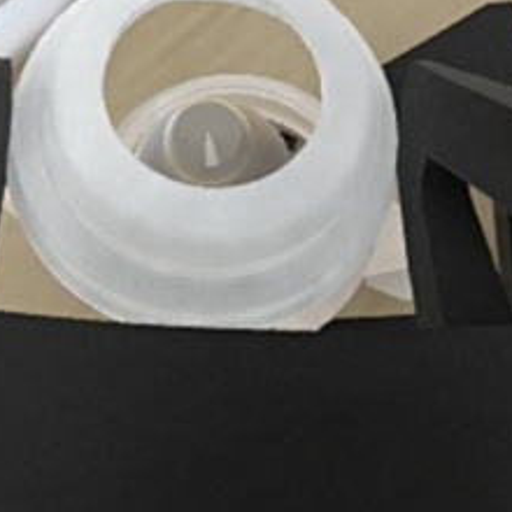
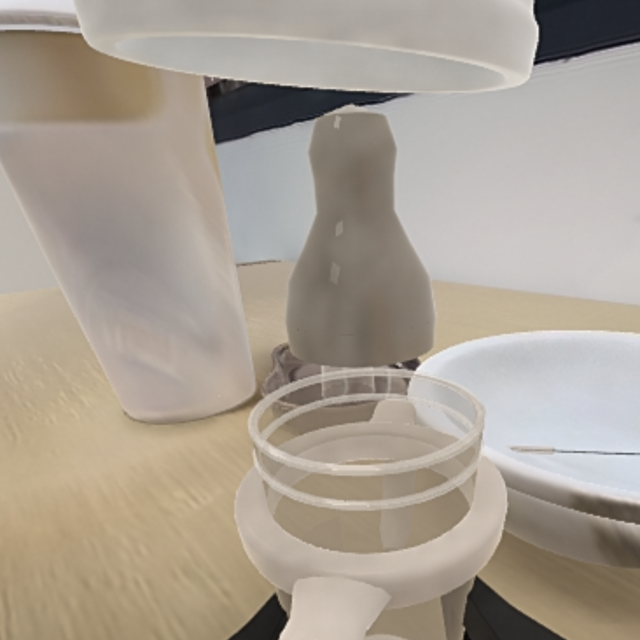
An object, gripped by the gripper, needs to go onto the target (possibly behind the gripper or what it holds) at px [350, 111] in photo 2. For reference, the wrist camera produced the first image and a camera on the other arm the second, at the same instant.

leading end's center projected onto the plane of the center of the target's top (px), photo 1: (202, 157)
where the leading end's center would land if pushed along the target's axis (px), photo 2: (323, 113)
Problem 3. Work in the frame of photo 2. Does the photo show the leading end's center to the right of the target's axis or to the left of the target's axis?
left
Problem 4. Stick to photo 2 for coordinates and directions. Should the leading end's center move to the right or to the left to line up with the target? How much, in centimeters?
0.36 cm right
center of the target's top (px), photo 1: (207, 131)
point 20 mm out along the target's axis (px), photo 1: (201, 87)
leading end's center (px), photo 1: (201, 150)
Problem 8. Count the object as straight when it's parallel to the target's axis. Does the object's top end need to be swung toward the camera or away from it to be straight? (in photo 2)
The top end needs to be swung away from the camera.
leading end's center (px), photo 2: (320, 73)
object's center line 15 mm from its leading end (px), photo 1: (209, 110)
